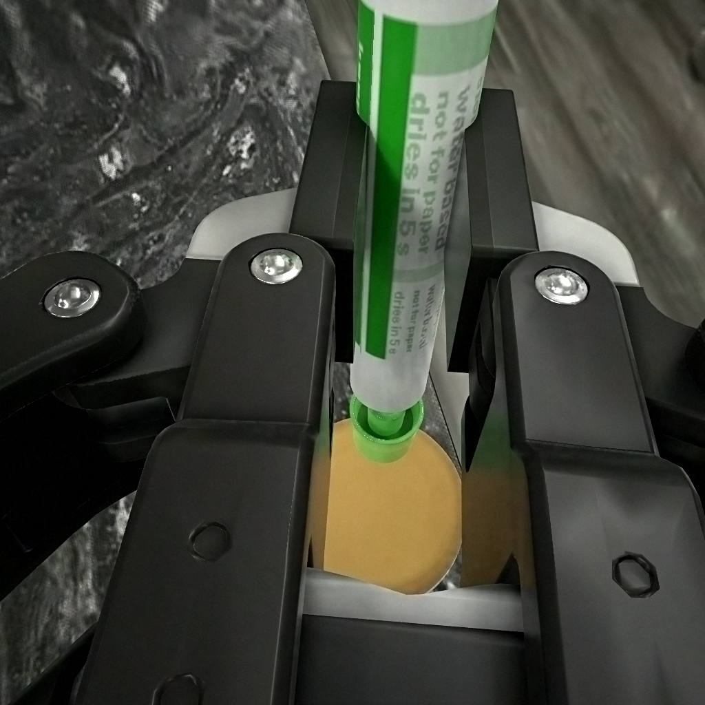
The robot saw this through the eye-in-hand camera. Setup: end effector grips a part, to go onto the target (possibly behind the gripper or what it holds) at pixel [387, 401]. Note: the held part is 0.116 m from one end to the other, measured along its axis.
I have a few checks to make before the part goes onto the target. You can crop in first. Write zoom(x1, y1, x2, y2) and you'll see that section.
zoom(300, 290, 500, 490)
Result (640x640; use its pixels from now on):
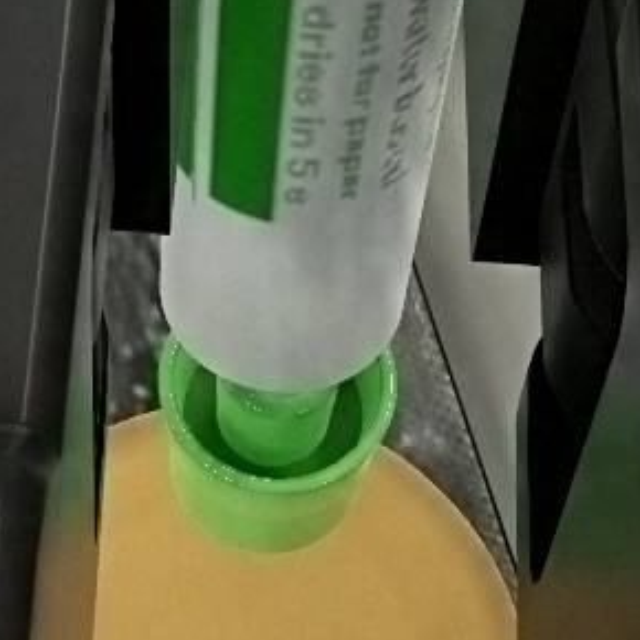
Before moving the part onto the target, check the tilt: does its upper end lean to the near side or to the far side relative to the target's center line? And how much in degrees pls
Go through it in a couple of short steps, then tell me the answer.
If it were straight, the part would be seen about 21° from end-on
It's seen about 36° from end-on
Its upper end leans 36 - 21 = 15° to the far side, so its lower end points to the near side
Answer: 15° to the far side
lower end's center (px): (281, 295)
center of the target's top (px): (280, 357)
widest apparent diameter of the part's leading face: 243 px
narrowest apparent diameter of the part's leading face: 195 px
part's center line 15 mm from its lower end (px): (295, 159)
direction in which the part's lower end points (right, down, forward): [-0.02, 0.62, 0.78]
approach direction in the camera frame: [0.01, 0.41, 0.91]
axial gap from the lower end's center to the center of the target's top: 13.1 mm
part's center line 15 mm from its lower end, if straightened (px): (291, 209)
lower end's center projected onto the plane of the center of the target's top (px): (273, 358)
